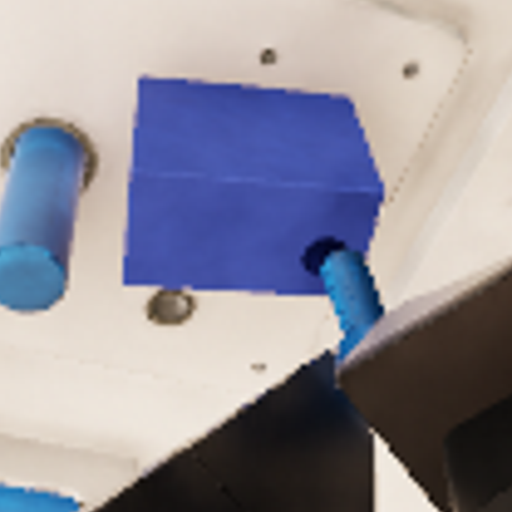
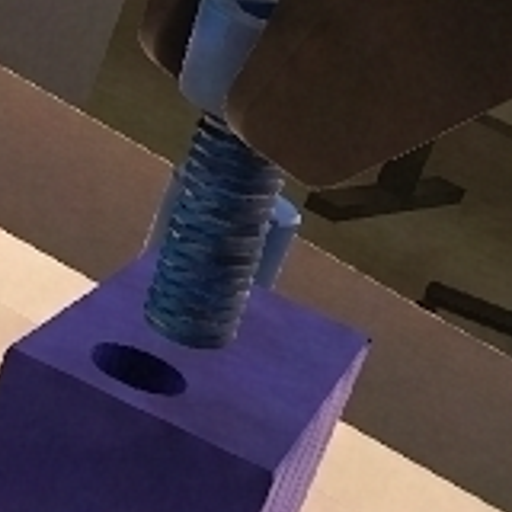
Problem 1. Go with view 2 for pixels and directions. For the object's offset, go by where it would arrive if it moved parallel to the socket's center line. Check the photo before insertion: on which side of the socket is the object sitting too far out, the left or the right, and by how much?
The right, 2.7 mm
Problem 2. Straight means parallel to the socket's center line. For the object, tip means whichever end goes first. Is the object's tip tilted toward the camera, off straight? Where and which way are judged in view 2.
No.
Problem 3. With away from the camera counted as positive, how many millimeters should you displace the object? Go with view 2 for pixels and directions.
2.2 mm
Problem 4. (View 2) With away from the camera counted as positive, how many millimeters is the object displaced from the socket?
-2.2 mm
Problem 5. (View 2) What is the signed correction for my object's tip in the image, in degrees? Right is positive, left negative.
-5°
